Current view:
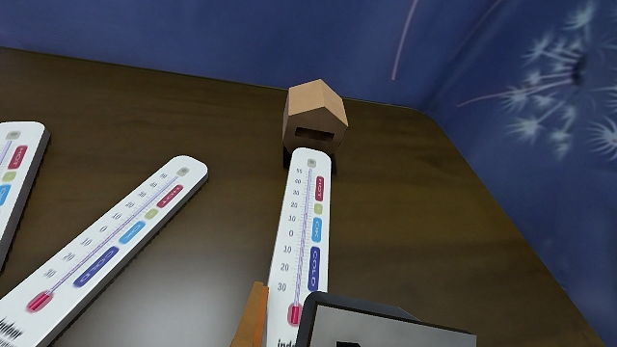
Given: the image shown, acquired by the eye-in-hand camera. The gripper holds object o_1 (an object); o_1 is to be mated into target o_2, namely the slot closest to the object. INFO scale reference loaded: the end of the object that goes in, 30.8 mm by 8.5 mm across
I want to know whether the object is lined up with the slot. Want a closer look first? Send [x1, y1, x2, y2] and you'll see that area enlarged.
[230, 70, 440, 280]
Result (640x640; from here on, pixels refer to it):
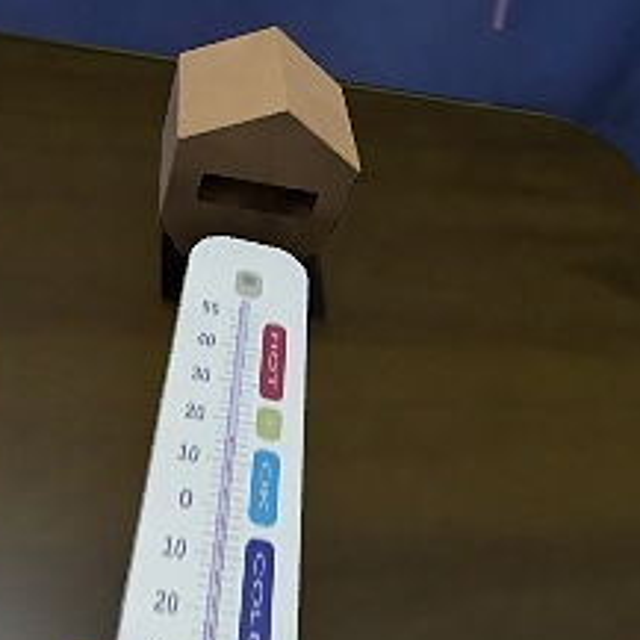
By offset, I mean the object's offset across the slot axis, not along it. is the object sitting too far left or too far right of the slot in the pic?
too far left
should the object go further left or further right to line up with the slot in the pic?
further right
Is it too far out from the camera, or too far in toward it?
Too far out from the camera, 8 mm.
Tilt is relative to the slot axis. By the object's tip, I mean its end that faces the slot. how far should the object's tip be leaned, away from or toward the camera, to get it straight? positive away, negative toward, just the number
-2°
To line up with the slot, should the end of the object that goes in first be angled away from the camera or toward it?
toward
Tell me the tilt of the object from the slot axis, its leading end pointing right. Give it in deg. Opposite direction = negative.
+7
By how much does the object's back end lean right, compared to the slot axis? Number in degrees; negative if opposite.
-7
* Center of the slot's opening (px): (257, 196)
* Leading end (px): (249, 252)
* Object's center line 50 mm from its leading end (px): (232, 406)
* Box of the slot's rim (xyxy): [195, 172, 319, 219]
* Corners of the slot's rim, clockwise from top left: (202, 172), (319, 193), (308, 219), (195, 200)
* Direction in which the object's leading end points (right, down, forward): [0.08, -0.73, 0.68]
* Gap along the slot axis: 13 mm
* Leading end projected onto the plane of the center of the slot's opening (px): (246, 219)
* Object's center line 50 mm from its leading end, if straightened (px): (260, 410)
